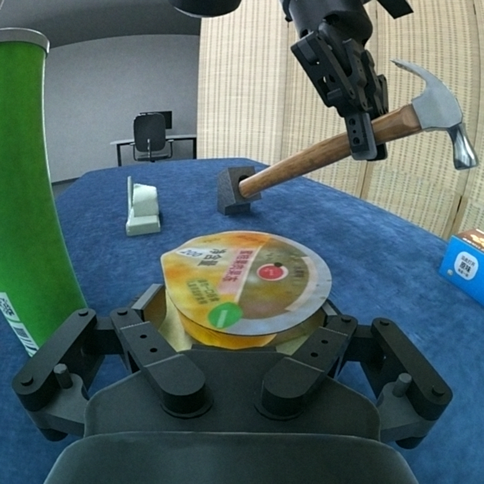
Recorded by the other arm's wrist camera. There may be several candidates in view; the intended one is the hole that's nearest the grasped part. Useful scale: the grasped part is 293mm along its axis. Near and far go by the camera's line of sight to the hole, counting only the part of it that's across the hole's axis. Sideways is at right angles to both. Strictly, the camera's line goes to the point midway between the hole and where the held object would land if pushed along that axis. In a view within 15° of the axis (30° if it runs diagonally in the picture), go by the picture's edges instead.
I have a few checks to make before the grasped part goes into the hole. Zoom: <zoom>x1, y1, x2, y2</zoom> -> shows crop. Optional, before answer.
<zoom>190, 160, 290, 260</zoom>
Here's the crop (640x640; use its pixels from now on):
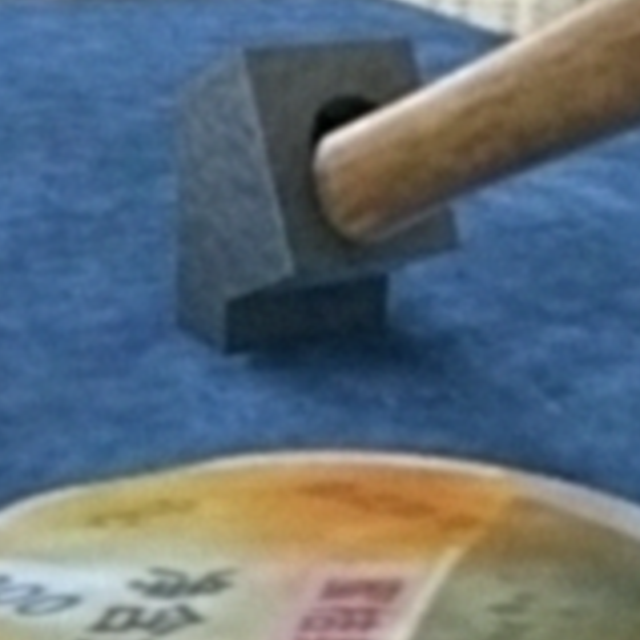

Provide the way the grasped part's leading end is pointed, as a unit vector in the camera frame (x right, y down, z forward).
[-0.51, 0.07, 0.86]

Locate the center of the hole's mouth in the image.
(360, 159)

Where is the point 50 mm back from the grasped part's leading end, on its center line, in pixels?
(477, 128)

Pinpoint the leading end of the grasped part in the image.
(352, 188)

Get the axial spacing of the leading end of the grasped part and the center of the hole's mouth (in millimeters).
2.9 mm

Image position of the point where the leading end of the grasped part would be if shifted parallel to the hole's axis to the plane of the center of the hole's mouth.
(345, 191)

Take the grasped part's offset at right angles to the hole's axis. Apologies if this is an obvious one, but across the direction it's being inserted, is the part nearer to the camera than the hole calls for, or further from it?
nearer

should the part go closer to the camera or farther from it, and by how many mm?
farther from the camera, 8.0 mm

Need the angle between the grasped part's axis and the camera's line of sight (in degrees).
35.1 deg

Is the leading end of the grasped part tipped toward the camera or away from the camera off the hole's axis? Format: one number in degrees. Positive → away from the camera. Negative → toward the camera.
0.0
